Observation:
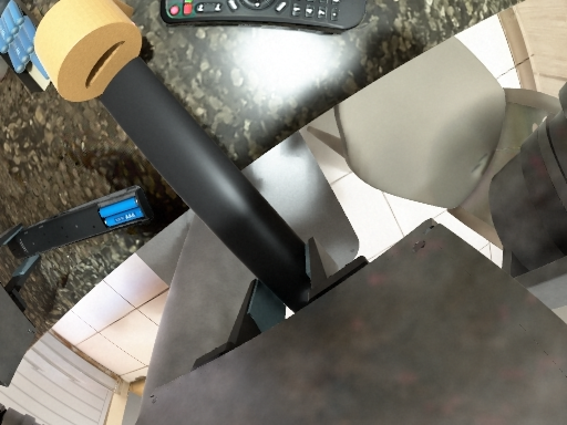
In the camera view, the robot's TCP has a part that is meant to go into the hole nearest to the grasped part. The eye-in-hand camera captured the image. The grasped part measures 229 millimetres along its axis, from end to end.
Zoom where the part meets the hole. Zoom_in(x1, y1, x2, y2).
zoom_in(10, 0, 300, 290)
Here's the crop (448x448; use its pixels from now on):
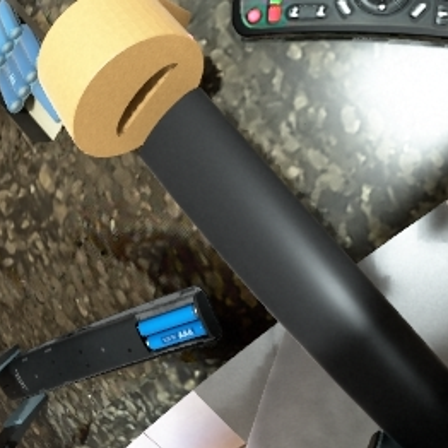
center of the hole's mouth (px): (140, 98)
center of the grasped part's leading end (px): (163, 122)
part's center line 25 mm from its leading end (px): (197, 163)
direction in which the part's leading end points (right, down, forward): [-0.64, -0.73, -0.23]
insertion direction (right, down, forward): [-0.65, -0.74, -0.15]
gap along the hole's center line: 17.9 mm
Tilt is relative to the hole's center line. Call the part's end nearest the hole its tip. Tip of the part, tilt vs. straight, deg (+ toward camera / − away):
4°
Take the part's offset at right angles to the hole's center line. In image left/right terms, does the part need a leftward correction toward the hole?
Yes
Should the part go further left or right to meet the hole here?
left
